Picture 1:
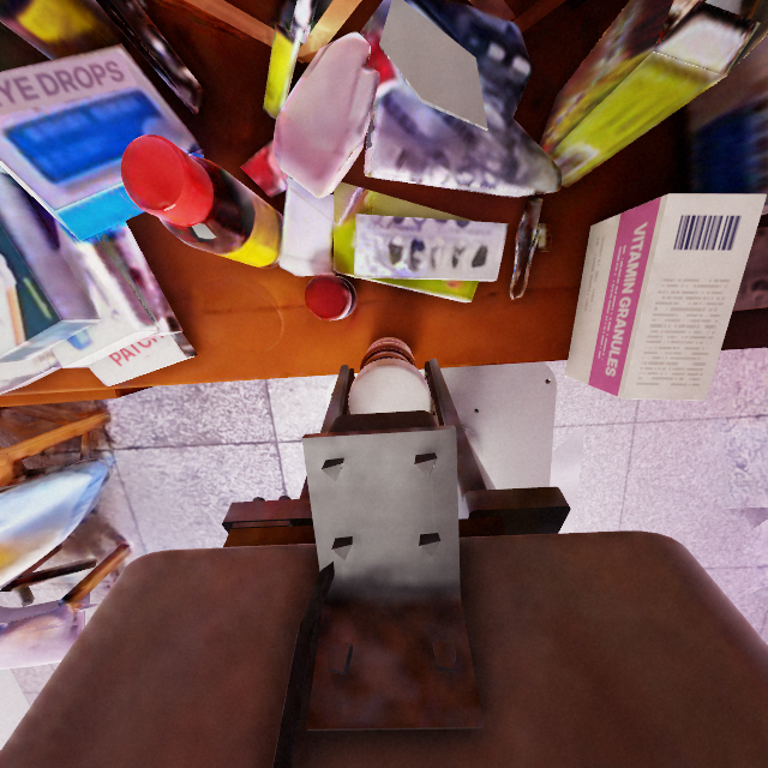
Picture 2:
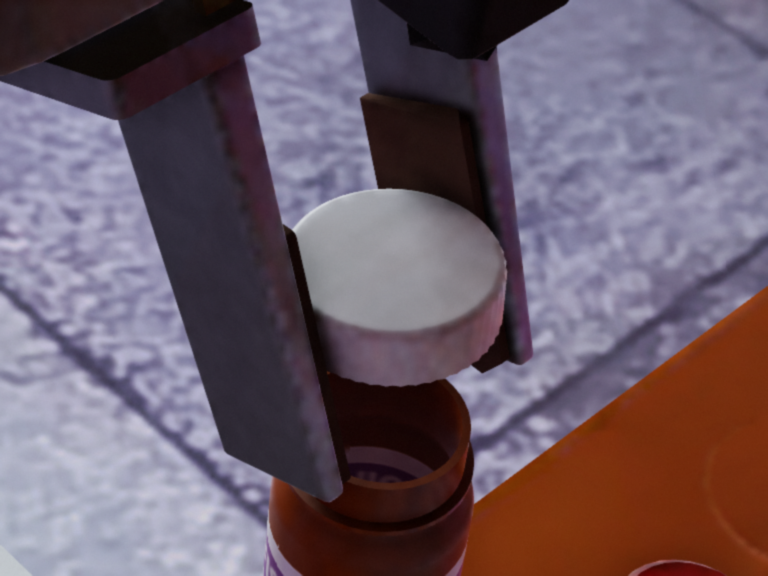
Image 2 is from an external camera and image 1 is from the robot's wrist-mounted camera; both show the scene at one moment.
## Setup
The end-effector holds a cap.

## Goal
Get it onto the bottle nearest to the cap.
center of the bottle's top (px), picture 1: (387, 380)
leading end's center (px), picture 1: (389, 395)
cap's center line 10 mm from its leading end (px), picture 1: (389, 404)
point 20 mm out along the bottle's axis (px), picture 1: (386, 390)
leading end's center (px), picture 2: (391, 307)
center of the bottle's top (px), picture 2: (382, 420)
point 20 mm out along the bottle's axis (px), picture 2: (393, 342)
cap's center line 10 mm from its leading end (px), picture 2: (393, 262)
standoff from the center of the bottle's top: 29.5 mm
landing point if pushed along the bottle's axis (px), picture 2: (375, 423)
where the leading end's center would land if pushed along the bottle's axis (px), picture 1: (390, 381)
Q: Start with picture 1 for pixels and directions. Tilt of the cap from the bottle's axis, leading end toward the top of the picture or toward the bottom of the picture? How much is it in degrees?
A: up, 4.6°
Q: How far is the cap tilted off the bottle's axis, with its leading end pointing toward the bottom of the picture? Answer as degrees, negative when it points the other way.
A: -4.6
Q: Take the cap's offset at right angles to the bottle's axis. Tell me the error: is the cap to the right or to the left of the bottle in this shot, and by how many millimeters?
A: To the right, 1.6 millimeters
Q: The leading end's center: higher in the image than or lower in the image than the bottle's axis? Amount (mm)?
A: lower, 0.1 mm
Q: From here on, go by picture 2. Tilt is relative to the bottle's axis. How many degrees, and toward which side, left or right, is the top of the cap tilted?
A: 3.6 degrees, left
